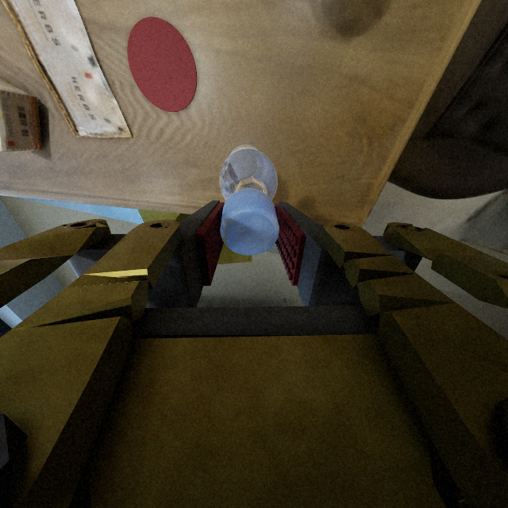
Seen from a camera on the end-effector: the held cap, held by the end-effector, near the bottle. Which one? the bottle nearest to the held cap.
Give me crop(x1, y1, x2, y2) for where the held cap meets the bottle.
crop(210, 170, 310, 270)
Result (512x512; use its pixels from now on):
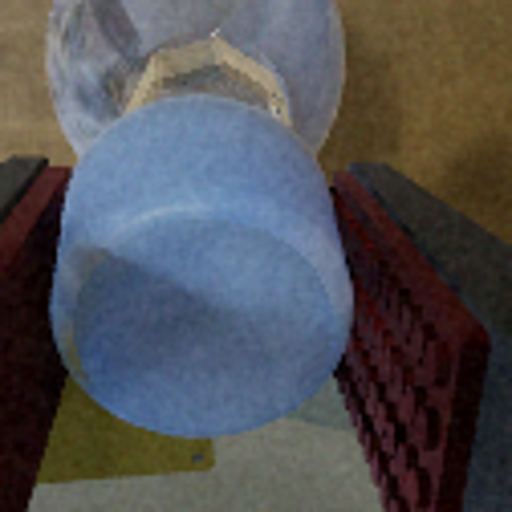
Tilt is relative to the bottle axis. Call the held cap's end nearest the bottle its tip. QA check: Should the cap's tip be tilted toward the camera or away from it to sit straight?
The tip should be tilted 9° away from the camera.
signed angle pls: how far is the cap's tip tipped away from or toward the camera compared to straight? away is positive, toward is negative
-9°
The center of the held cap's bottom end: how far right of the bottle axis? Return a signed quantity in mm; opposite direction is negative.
-2.5
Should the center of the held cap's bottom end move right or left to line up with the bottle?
Right
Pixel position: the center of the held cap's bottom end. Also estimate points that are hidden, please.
(198, 223)
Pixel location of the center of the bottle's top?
(210, 158)
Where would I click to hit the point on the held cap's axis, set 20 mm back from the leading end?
(203, 321)
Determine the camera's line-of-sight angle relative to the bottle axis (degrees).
17°
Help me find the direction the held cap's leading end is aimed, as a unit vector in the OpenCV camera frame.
[-0.04, -0.68, 0.73]
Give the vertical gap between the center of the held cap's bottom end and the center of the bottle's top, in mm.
26.7 mm
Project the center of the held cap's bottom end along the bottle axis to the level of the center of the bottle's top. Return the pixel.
(193, 157)
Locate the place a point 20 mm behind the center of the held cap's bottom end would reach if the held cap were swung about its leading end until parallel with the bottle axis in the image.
(204, 294)
